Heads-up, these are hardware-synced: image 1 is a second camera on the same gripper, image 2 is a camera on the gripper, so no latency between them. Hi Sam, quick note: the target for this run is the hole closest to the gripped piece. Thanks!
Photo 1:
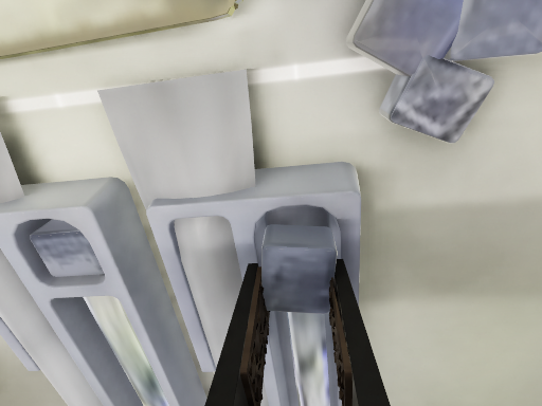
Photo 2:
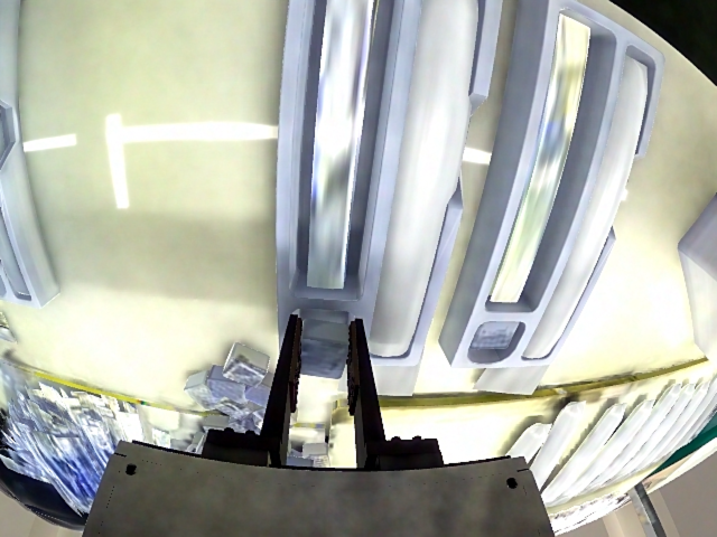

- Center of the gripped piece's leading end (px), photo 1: x=297, y=256
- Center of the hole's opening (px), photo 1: x=298, y=249
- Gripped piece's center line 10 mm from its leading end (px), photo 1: x=297, y=270
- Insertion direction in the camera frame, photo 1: [0.07, -0.46, 0.89]
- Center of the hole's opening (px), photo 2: x=322, y=333
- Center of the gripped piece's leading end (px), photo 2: x=323, y=338
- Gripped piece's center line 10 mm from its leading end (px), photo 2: x=322, y=351
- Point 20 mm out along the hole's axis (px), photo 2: x=321, y=357
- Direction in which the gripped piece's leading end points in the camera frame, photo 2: [-0.04, -0.56, 0.83]
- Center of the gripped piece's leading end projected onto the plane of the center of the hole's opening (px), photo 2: x=323, y=333
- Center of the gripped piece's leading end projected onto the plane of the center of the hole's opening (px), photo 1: x=297, y=249
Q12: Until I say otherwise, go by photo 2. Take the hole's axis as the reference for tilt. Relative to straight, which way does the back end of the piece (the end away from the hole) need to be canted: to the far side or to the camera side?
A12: Camera side
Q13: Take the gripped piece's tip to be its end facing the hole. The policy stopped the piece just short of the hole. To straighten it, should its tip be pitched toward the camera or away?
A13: Its tip should be pitched away from the camera.
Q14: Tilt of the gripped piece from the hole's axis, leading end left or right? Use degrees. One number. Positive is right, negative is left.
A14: -0.1
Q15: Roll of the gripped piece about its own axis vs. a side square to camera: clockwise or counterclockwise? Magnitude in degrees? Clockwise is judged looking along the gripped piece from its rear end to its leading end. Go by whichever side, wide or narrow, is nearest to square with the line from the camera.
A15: 7.8° clockwise
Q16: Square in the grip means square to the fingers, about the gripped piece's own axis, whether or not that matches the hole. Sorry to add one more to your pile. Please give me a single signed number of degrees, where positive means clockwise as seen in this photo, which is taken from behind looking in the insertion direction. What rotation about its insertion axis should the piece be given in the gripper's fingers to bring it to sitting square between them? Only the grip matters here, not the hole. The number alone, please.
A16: -7.3
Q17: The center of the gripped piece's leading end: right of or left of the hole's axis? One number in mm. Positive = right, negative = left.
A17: 0.5
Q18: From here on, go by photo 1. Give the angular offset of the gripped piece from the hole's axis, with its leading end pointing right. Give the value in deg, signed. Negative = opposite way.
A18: 0.3
